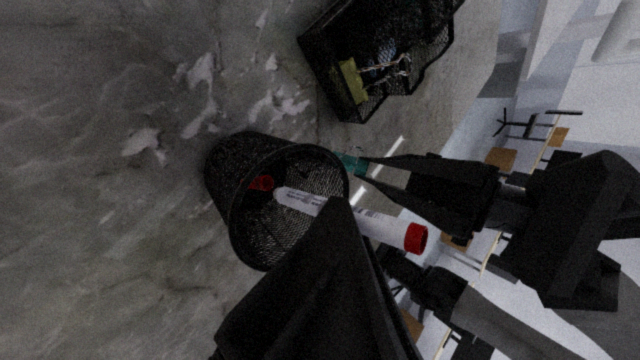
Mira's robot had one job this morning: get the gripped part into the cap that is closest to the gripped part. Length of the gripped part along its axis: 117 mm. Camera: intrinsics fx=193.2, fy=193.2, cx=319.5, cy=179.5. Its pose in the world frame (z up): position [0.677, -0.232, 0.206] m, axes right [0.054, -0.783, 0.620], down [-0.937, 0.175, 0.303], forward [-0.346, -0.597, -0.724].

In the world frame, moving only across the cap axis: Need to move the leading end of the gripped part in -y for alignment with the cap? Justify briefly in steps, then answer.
Move down in the image ≈ -7.5 mm, along [-0.92, 0.19, 0.33]
Move away from the camera ≈ 4.8 mm, along [-0.29, -0.91, -0.28]
y: -7.5 × 0.19 + 4.8 × -0.91 = -5.8 mm
Final answer: yes

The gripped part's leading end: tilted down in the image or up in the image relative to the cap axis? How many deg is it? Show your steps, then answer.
Leading end at (272, 191)
50 mm back along its center line: (314, 205)
If it were straight, that would be at (323, 192)
The difference has a component of 12.5 px down in the image
At about 1.46 px/mm, that's 12.5 / 1.46 = 8.6 mm
Its rear end leans asin(8.6 / 50) = 10° that way, so its leading end points up in the image
Final answer: up, 10°

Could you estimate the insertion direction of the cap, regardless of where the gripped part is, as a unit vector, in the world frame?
[-0.25, 0.36, -0.90]

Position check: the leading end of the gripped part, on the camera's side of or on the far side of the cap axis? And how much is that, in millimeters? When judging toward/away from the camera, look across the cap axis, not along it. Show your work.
Leading end at (272, 191), cap at (268, 182)
Gap along the axis ≈ 10.5 mm
Pushed straight in, it lands at (263, 191)
Its miss has a component of 4.1 px towards the camera
Scale that way ≈ 0.86 px/mm
Offset = 4.1 / 0.86 = 4.8 mm
Final answer: camera's side, 4.8 mm

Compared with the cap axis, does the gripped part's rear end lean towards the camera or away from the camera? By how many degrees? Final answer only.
towards, 11°

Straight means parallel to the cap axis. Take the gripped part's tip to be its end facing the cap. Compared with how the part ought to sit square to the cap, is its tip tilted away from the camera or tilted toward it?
Away from the camera

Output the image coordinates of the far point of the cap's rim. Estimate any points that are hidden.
(273, 183)

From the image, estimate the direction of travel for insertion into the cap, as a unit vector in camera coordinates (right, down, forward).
[-0.85, 0.02, 0.52]

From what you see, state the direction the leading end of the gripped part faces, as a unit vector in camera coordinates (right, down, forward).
[-0.73, -0.14, 0.67]

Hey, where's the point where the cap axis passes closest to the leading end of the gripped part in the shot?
(276, 182)
